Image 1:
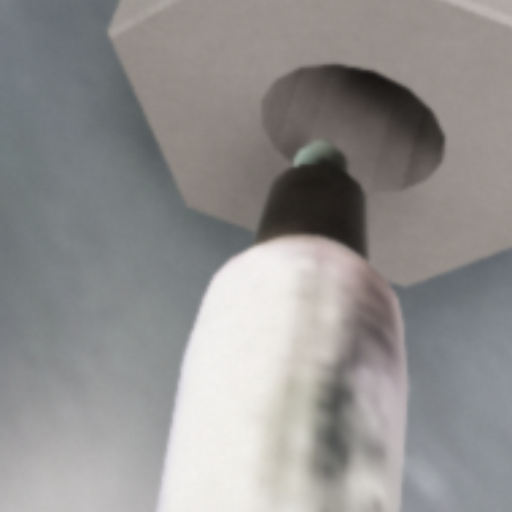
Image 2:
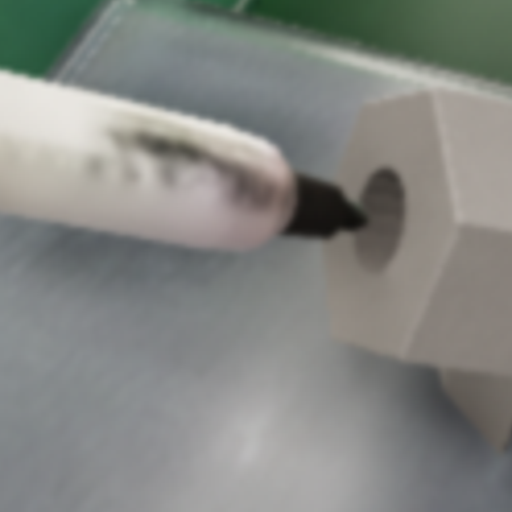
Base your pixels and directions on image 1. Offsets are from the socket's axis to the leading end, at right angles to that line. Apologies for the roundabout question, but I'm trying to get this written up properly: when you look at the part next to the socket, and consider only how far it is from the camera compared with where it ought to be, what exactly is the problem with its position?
It's too far from the camera
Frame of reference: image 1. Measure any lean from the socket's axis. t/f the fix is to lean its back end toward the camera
false
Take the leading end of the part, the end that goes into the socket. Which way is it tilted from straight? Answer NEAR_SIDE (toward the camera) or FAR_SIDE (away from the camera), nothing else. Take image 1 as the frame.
FAR_SIDE
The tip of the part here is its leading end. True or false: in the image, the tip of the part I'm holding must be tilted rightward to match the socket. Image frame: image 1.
True
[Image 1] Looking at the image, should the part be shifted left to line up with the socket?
No
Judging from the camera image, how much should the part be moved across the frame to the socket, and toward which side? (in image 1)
1.8 mm toward the right
